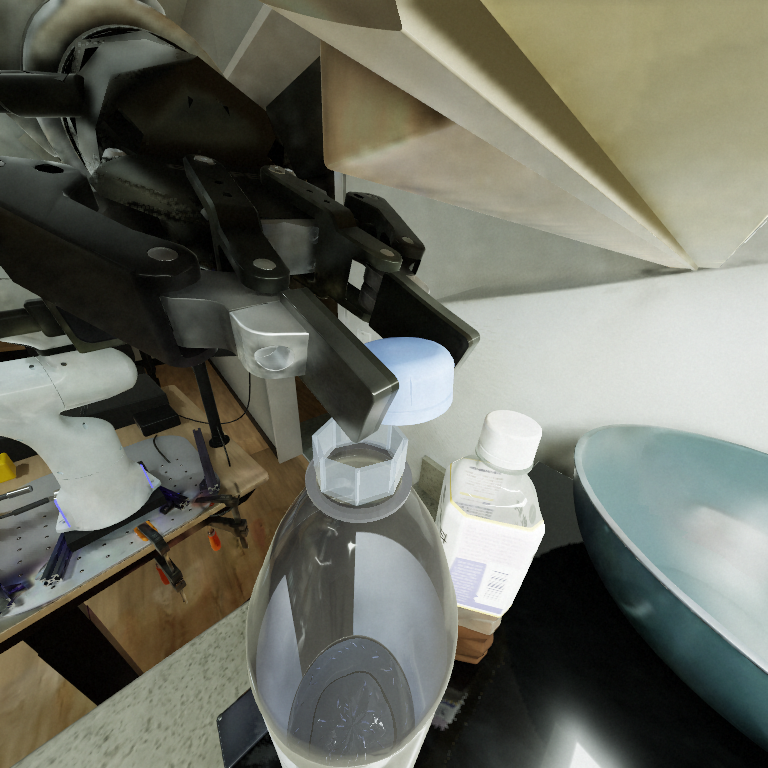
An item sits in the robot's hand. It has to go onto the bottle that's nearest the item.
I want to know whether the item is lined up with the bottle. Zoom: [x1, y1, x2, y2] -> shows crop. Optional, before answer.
[220, 290, 470, 540]
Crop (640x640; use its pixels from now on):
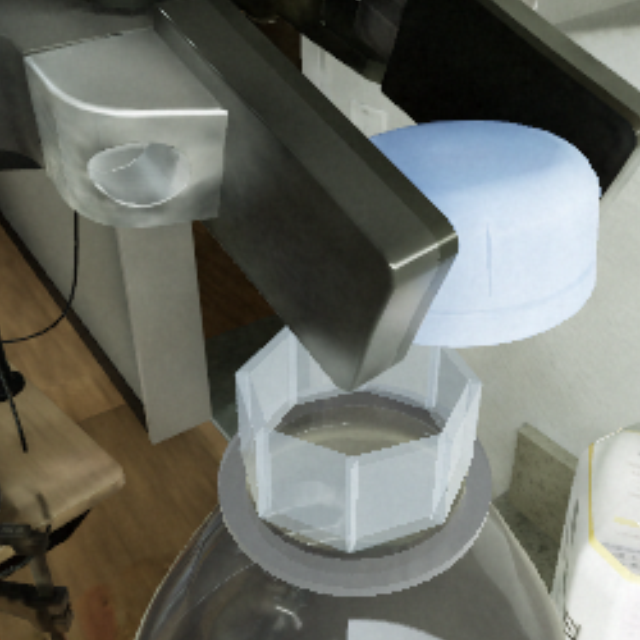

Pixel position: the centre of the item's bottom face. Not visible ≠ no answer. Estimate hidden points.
(458, 271)

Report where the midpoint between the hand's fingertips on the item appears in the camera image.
(525, 250)

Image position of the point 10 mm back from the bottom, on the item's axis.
(455, 194)

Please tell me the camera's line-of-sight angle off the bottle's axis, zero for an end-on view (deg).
53

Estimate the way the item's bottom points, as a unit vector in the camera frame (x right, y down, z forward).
[0.06, 0.90, 0.44]

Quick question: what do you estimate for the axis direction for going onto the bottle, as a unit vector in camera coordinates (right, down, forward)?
[-0.05, 0.90, 0.43]

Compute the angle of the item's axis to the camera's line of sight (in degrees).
61

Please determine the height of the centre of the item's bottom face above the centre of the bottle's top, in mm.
8

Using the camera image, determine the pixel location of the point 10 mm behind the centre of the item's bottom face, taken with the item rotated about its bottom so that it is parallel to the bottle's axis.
(465, 193)

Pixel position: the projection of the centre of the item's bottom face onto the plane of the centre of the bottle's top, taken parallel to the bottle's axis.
(453, 326)

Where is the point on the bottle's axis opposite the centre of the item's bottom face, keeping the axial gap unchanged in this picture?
(362, 316)

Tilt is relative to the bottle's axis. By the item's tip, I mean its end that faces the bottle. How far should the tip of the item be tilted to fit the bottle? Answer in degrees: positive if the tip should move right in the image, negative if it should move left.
-7°

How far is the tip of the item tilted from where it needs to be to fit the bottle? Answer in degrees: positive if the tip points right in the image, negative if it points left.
+7°

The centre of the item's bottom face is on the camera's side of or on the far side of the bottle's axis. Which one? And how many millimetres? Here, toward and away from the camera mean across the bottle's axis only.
11 mm to the far side

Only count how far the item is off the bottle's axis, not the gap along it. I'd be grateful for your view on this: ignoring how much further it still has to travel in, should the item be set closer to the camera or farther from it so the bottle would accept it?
closer

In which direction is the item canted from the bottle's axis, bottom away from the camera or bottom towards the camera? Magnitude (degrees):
1 degree away
